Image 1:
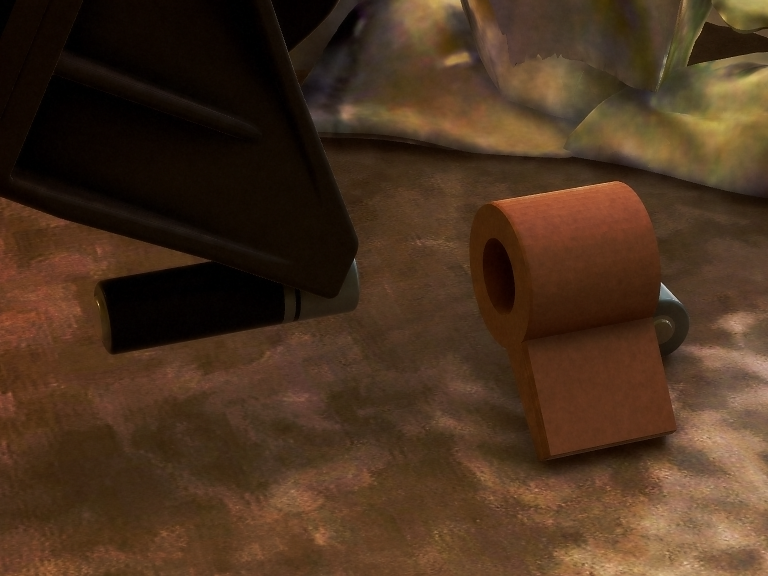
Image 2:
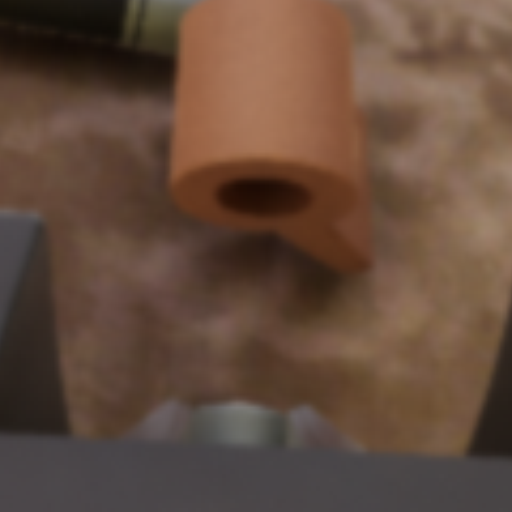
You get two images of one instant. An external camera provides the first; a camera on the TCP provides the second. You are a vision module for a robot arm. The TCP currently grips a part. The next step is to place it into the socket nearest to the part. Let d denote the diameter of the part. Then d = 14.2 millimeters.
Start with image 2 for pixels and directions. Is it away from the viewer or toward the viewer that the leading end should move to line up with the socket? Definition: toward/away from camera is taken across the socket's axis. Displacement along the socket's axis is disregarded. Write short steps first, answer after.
Image 2: leading end at (239, 406), socket at (263, 197)
Image 1: leading end at (353, 273), socket at (498, 276)
Let g be the gap along the axis, d the offset away from image 2's camera, and s the offset to the right in image 2
s ≈ -2.9 mm
In image 2 it looks 25.4 mm out along the axis: 0.94 g + 0.35 d = 25.4
In image 1 it looks -5.5 mm across the axis (down is positive): 0.95 d + 0.31 s = -5.5
Solving: g = 28.8 mm, d = -4.8 mm
Answer: Away
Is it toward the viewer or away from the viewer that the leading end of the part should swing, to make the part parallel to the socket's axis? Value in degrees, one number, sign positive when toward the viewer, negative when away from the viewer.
-1
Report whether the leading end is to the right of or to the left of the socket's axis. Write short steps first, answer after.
Leading end at (239, 406), socket at (263, 197)
Gap along the axis ≈ 28.9 mm
Pushed straight in, it lands at (244, 184)
Its miss has a component of 19.2 px to the left
Scale that way ≈ 6.53 px/mm
Offset = 19.2 / 6.53 = 2.9 mm
Answer: Left
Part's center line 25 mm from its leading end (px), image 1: (229, 296)
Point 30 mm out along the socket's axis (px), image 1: (355, 302)
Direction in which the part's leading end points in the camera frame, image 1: [0.93, -0.17, 0.31]
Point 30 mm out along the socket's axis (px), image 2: (260, 425)
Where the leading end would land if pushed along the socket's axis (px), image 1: (491, 249)
